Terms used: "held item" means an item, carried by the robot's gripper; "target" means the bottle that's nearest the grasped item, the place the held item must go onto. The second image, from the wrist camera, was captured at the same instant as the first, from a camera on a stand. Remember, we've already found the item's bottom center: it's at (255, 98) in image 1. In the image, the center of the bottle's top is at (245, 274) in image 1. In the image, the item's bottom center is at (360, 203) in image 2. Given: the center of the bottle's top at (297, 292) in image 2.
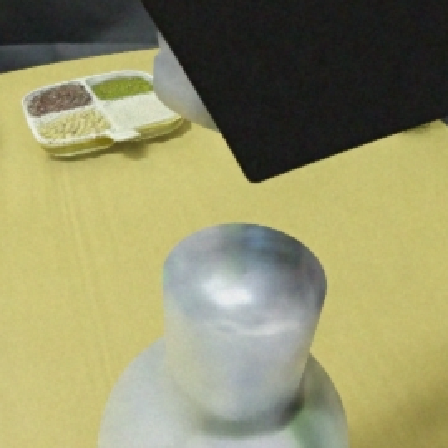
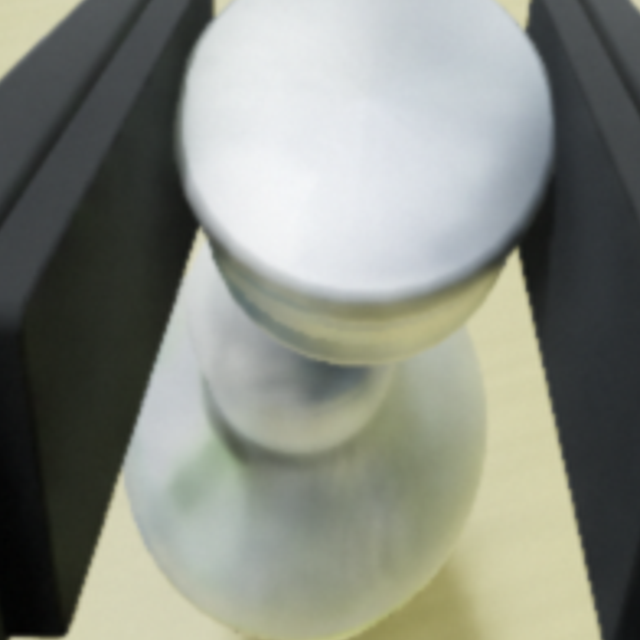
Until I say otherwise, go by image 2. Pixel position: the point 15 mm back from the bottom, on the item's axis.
(364, 139)
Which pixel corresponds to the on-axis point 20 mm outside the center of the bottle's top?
(291, 227)
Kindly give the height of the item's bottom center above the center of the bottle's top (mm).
27.5
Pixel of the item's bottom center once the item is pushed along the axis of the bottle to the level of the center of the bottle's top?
(353, 298)
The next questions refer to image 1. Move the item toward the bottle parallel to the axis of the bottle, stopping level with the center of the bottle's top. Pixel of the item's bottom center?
(243, 246)
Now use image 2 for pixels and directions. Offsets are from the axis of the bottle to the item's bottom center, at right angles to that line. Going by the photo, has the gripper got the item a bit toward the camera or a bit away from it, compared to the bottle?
A bit toward the camera, 0.9 mm.
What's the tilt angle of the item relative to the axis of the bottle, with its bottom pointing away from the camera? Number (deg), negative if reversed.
5
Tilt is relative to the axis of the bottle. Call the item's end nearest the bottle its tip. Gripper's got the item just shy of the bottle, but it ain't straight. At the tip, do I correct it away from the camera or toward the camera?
Toward
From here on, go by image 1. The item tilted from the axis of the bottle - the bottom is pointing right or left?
Left
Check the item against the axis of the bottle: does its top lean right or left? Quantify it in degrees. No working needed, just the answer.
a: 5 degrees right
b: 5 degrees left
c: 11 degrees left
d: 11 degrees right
a
